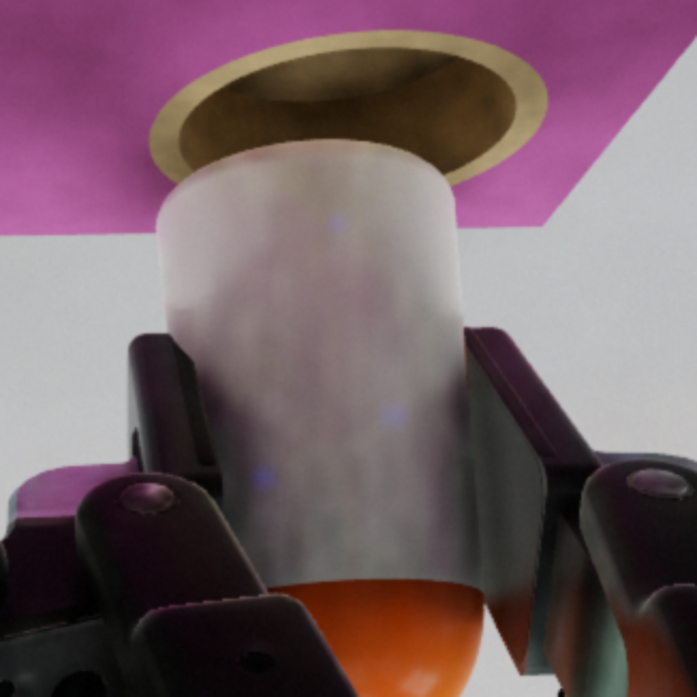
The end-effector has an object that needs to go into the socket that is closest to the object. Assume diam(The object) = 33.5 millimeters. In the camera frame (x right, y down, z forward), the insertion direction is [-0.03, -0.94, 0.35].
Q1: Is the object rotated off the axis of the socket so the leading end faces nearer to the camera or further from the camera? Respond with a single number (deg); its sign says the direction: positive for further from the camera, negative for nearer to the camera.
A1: 1
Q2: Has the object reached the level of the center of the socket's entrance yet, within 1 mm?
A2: No
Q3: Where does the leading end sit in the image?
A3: (301, 197)
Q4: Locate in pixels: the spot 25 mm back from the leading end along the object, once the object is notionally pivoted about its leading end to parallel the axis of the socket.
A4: (320, 407)
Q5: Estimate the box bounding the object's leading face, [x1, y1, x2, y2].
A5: [160, 130, 446, 252]
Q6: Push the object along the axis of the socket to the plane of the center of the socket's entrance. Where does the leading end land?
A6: (298, 166)
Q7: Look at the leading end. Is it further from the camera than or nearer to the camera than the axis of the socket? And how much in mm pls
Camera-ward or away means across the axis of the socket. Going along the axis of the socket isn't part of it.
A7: Further, 7.7 mm
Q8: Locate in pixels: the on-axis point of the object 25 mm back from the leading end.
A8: (320, 406)
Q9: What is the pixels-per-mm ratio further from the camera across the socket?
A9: 4.0
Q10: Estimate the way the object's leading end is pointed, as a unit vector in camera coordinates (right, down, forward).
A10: [-0.03, -0.93, 0.36]
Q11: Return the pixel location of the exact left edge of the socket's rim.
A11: (179, 150)
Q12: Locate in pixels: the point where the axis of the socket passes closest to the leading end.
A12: (348, 163)
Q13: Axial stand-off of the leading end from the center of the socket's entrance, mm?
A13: 3.8 mm
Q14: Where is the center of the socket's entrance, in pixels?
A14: (344, 131)
